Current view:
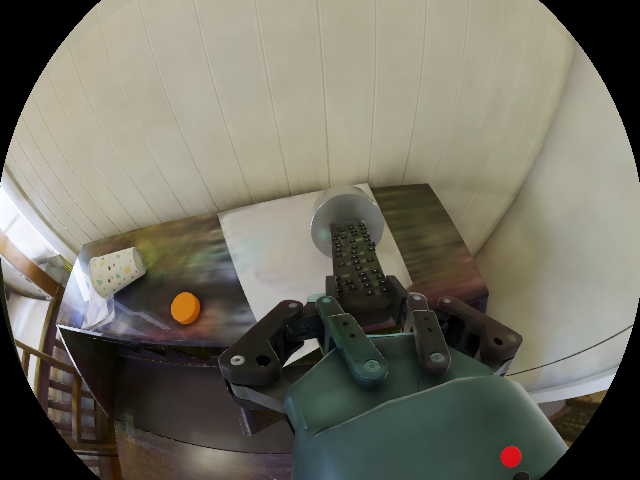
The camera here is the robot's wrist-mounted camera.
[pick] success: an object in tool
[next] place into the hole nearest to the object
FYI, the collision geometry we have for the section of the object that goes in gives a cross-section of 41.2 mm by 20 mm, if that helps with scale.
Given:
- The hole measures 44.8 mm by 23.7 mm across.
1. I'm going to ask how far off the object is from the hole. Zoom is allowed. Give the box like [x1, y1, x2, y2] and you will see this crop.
[300, 200, 420, 320]
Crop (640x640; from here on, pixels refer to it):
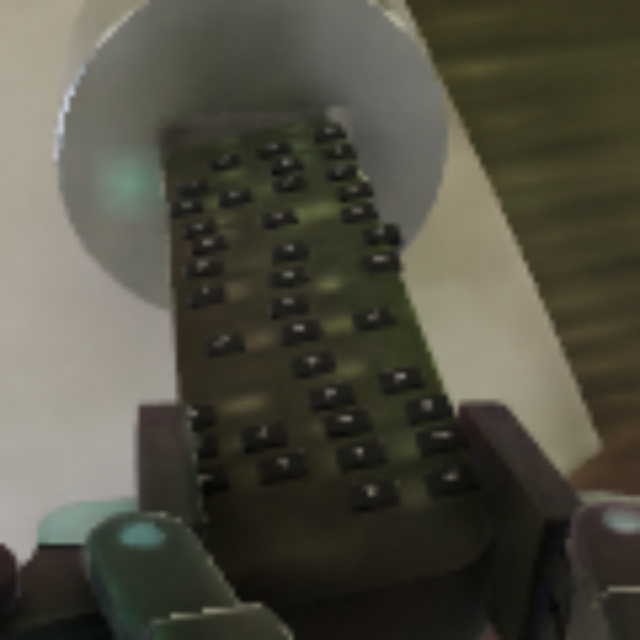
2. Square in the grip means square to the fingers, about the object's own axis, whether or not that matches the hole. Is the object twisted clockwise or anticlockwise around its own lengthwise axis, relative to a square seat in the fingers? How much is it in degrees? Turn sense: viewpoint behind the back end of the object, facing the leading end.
15 degrees anticlockwise
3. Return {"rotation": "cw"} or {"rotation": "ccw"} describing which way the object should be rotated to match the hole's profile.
{"rotation": "cw"}
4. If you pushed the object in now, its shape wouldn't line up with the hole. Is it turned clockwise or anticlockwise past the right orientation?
It's turned anticlockwise past it.
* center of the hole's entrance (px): (255, 159)
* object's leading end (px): (256, 163)
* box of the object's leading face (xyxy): [178, 116, 332, 208]
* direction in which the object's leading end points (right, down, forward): [0.02, -0.46, 0.89]
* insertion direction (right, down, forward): [-0.01, -0.47, 0.88]
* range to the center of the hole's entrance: 27.6 cm
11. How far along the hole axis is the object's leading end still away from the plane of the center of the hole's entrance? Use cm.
Hard to tell at this size: probably 0.00 to 1.20 cm. A closer look would help.
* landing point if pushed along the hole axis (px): (255, 159)
